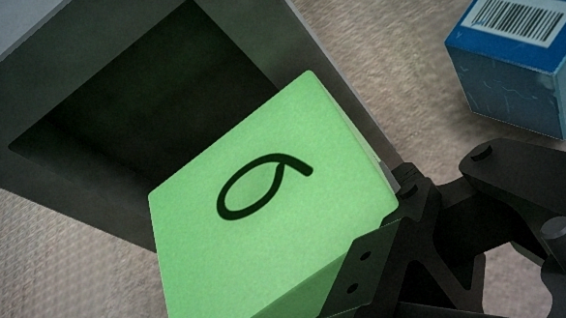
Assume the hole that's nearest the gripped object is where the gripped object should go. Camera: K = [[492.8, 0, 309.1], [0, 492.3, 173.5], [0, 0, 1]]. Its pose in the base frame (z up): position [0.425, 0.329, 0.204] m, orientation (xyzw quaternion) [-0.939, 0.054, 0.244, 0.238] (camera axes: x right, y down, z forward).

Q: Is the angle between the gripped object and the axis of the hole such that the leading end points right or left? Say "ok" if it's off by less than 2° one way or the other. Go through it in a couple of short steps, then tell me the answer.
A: Leading end at (280, 182)
50 mm back along its center line: (325, 286)
If it were straight, that would be at (327, 295)
The difference has a component of 0.1 px left
At about 3.13 px/mm, that's 0.1 / 3.13 = 0.0 mm
Its back end leans asin(0.0 / 50) = 0° that way
=> ok
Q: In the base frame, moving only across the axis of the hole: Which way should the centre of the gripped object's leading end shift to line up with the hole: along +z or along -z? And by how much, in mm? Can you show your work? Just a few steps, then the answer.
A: Move right ≈ -29.7 mm, along [0.83, 0.37, -0.42]
Move farther from the camera ≈ -26.0 mm, along [-0.38, -0.17, -0.91]
z: -29.7 × -0.42 + -26.0 × -0.91 = 36.1 mm
=> 36.1 mm +z
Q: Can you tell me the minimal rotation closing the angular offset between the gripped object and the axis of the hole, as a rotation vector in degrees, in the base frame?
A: [6, 3, -3]
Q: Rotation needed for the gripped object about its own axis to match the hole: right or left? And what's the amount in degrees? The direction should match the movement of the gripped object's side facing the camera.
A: 1° left
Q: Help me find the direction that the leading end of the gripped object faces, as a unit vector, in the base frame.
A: [-0.45, 0.89, -0.11]
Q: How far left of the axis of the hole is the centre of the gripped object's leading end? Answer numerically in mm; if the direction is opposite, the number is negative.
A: -29.7
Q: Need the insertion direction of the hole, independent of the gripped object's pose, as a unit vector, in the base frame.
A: [-0.41, 0.91, 0.00]
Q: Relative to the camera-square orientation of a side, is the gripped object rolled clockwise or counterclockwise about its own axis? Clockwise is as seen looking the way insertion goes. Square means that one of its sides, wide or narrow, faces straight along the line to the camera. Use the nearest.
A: Counterclockwise
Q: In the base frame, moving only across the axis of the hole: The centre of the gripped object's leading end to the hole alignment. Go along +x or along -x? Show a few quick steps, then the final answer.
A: Move right ≈ -29.7 mm, along [0.83, 0.37, -0.42]
Move farther from the camera ≈ -26.0 mm, along [-0.38, -0.17, -0.91]
x: -29.7 × 0.83 + -26.0 × -0.38 = -14.8 mm
=> -x
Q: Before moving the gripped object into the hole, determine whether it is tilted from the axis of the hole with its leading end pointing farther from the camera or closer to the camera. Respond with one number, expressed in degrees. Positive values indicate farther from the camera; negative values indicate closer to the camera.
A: 7
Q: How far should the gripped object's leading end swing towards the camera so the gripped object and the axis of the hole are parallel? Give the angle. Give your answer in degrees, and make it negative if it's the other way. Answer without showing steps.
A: 7
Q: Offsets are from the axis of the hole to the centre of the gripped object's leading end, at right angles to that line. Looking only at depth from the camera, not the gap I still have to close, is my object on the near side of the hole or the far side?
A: It's on the far side.
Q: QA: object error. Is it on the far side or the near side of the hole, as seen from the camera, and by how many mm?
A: Far side, 26.0 mm
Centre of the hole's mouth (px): (177, 137)
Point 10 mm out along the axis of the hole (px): (183, 157)
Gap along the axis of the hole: 13.9 mm
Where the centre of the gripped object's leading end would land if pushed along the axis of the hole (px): (269, 157)
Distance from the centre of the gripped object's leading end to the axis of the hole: 39.4 mm
